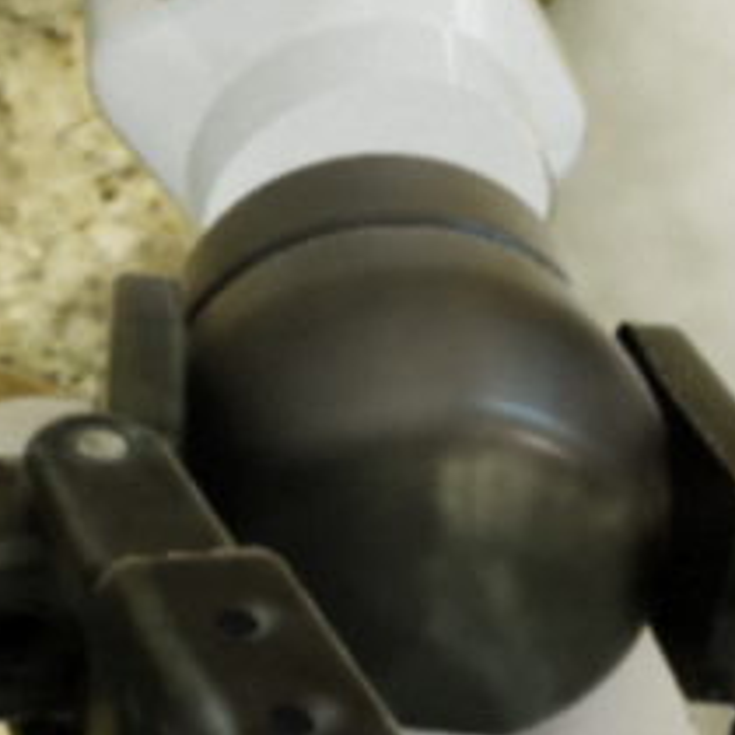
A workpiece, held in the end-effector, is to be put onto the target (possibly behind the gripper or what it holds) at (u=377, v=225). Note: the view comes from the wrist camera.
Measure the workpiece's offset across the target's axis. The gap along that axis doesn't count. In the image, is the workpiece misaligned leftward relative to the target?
Yes
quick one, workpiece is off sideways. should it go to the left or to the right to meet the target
to the right
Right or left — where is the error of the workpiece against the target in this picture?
Left
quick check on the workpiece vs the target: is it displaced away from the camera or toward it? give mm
away from the camera, 5.2 mm
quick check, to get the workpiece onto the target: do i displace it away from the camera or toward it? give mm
toward the camera, 5.2 mm
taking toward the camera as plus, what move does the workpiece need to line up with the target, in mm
+5.2 mm
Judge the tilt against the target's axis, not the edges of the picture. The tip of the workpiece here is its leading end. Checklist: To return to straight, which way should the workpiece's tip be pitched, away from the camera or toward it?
The tip should be pitched 9° toward the camera.
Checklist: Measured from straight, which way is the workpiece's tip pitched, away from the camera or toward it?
The tip is pitched 9° away from the camera.
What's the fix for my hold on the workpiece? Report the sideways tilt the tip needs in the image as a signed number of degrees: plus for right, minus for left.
-3°
